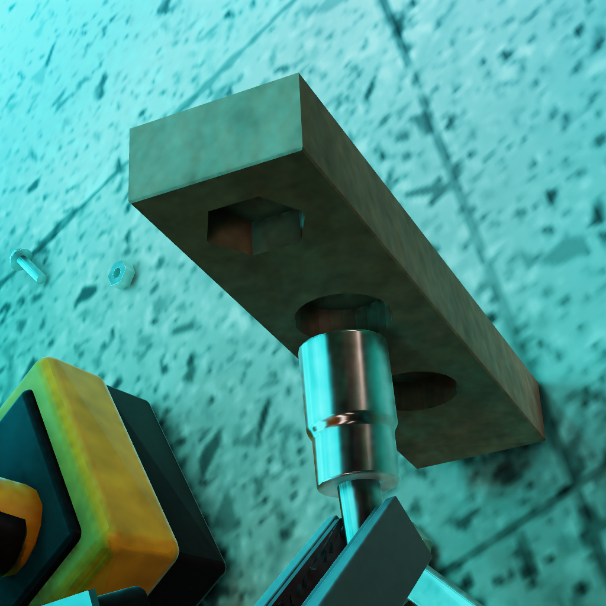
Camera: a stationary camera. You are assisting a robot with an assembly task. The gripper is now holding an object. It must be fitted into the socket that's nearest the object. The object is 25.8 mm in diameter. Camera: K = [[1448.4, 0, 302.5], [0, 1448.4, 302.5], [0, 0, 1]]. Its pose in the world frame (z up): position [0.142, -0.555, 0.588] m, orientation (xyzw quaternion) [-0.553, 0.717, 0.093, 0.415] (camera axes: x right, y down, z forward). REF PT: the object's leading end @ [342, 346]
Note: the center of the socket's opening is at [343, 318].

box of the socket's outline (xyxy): [293, 293, 392, 341]
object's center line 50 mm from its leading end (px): [362, 513]
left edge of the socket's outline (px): [293, 321]
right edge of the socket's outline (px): [392, 314]
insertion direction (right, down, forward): [-0.04, -0.87, 0.49]
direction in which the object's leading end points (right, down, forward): [-0.10, -0.91, 0.41]
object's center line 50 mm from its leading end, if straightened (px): [353, 508]
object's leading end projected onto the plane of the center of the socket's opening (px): [341, 333]
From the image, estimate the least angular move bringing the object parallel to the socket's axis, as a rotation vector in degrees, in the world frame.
[0, 6, 1]
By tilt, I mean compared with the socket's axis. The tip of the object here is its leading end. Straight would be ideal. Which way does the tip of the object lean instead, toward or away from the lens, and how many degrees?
Toward the lens, 5°
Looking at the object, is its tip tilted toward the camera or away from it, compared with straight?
toward
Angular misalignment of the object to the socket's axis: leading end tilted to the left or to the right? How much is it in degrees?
left, 3°
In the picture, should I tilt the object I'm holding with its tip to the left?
No
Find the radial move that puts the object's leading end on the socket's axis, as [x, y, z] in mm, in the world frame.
[0.0, -6.6, 6.5]
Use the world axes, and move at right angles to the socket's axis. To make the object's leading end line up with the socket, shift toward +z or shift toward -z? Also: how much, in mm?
+z, 6.5 mm
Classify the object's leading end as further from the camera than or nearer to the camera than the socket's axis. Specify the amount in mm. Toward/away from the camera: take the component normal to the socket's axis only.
further, 9.2 mm
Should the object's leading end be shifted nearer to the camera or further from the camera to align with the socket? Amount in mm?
nearer, 9.2 mm
